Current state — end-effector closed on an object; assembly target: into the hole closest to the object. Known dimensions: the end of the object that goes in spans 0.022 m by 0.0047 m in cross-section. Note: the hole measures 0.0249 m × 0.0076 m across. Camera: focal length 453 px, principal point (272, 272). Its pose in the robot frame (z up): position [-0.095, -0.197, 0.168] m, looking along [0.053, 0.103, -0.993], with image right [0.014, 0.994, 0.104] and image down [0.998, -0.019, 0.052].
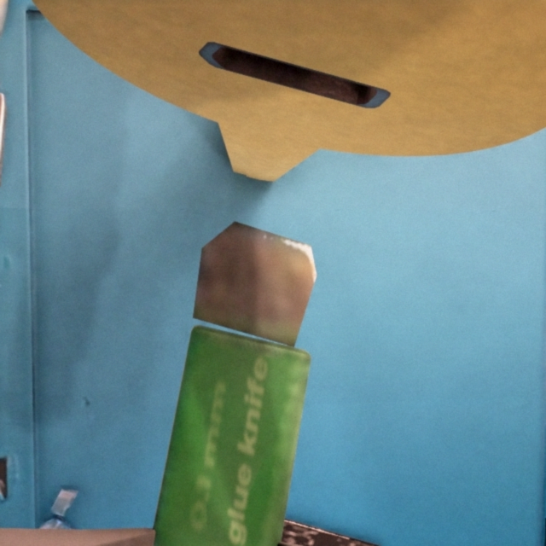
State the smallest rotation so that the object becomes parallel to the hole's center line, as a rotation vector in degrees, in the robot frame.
[0, 2, -2]

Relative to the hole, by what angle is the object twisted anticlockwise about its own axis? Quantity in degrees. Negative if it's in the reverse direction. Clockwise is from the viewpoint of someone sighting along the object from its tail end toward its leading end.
-1

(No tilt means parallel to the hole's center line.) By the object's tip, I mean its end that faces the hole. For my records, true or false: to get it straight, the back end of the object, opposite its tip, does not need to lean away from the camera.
False

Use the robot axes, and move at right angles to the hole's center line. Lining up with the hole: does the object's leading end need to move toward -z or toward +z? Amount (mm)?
+z, 9 mm

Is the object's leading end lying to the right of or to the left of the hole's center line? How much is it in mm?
Right, 2 mm

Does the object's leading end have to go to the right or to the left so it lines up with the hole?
Left

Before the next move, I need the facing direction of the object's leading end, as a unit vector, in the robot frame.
[-0.98, 0.21, -0.03]

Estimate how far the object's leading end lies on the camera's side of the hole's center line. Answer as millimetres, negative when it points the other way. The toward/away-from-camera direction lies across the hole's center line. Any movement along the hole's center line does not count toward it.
-9

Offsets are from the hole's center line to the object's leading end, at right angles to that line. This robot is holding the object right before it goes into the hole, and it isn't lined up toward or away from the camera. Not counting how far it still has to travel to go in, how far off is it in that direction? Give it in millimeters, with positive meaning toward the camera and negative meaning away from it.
-9 mm

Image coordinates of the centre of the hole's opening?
(293, 77)

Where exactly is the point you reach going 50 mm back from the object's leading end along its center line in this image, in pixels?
(215, 515)

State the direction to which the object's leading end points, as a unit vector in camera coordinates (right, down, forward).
[0.19, -0.98, 0.00]

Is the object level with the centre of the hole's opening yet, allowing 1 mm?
No

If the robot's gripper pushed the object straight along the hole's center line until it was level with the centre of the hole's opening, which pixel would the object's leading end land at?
(298, 100)

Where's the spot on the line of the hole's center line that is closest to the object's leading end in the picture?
(261, 222)

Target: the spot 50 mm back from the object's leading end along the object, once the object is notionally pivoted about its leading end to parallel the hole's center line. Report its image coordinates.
(207, 509)
